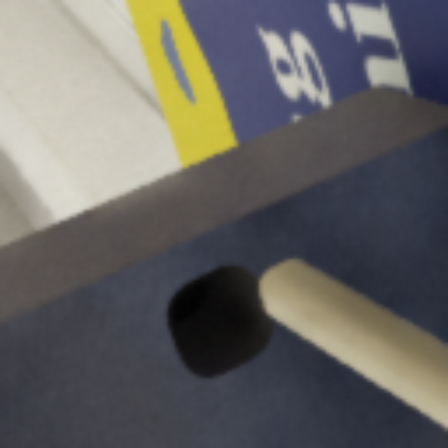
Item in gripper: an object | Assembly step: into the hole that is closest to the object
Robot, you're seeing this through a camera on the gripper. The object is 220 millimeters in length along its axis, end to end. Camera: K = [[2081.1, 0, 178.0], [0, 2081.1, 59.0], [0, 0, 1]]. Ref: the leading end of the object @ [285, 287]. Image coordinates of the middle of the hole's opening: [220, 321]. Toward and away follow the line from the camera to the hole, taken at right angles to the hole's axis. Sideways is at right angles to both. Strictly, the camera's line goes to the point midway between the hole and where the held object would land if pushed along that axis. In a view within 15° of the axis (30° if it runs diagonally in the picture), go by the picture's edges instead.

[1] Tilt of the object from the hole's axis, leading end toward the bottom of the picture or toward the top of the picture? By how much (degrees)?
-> 1° up
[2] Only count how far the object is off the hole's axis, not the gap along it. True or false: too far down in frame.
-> False
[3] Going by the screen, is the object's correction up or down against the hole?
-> The correction is down on the screen.
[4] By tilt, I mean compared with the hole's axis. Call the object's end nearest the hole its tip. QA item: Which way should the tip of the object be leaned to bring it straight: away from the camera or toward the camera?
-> The tip should be leaned 6° away from the camera.
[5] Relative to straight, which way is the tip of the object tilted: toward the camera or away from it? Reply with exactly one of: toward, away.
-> toward
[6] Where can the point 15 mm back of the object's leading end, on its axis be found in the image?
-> [368, 338]
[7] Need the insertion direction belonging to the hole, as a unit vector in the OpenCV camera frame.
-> [-0.36, -0.12, 0.92]
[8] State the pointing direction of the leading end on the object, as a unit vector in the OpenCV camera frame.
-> [-0.43, -0.19, 0.88]
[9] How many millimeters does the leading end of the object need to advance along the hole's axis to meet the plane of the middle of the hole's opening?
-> 8.2 mm
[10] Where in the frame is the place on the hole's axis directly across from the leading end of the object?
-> [254, 342]
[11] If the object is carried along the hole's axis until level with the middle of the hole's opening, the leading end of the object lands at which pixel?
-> [250, 268]
